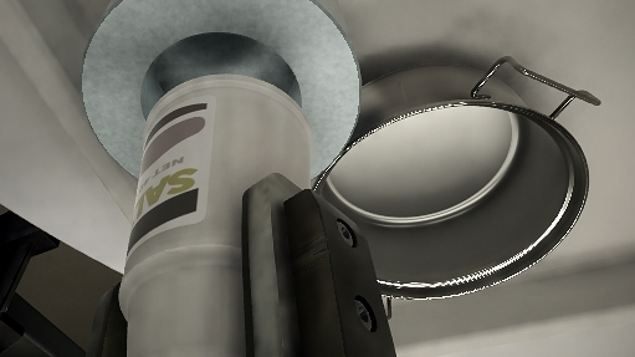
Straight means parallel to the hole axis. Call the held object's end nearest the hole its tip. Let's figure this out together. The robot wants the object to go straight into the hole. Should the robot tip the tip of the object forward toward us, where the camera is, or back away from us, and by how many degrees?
Back away from us, 2 degrees.

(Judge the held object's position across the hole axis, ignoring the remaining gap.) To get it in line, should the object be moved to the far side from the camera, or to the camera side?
To the camera side, 2.7 mm.

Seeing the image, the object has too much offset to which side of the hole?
The right

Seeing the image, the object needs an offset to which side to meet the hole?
The left

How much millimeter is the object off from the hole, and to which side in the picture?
3.0 mm to the right
